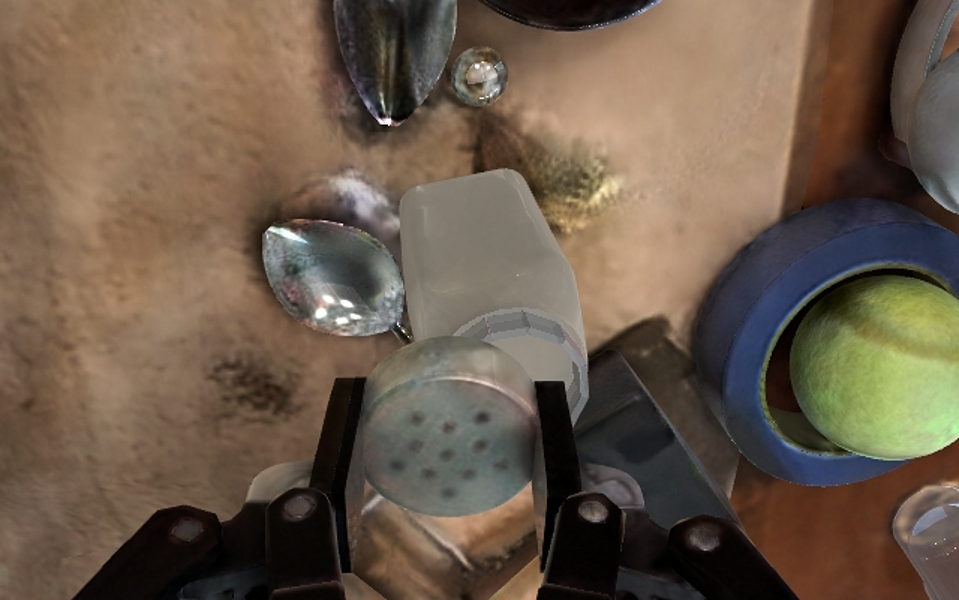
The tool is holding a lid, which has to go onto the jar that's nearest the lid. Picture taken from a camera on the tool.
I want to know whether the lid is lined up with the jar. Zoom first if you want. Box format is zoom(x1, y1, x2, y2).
zoom(210, 40, 770, 600)
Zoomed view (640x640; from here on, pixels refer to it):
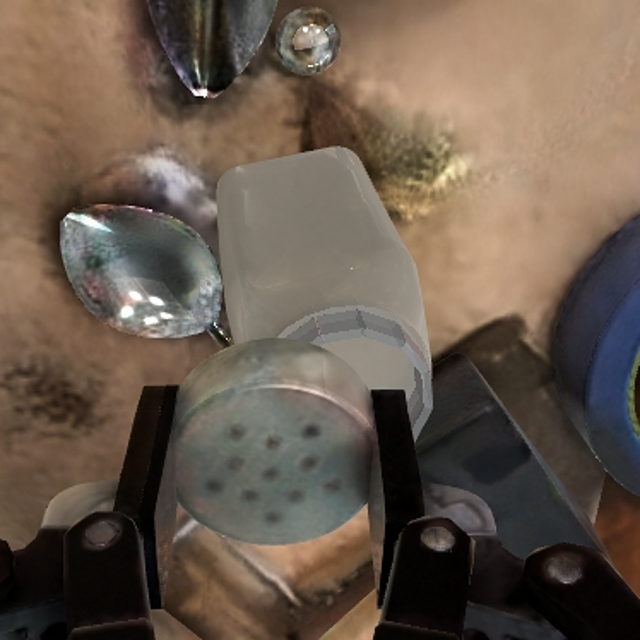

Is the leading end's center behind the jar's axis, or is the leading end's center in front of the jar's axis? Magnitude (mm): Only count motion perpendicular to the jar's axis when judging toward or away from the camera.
In front, 4.1 mm

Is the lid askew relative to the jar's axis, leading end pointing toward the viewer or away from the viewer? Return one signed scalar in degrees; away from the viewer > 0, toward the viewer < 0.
-2

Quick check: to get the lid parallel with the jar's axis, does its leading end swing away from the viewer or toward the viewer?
Away

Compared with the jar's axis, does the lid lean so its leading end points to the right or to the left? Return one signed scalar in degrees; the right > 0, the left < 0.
+6

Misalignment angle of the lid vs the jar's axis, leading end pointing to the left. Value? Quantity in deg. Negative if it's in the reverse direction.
-6

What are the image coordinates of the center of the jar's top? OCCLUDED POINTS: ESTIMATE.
[351, 403]

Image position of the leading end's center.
[273, 419]

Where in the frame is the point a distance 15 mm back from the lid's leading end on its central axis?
[272, 467]

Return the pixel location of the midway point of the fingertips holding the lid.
[274, 424]

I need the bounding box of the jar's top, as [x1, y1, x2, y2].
[267, 329, 433, 472]

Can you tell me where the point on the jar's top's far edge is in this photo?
[365, 470]

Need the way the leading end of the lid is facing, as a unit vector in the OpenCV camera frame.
[-0.02, -0.50, 0.87]

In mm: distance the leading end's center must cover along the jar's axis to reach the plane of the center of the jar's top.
5.2 mm

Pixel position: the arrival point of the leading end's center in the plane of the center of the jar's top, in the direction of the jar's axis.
[270, 405]

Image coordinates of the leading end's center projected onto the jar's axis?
[355, 417]
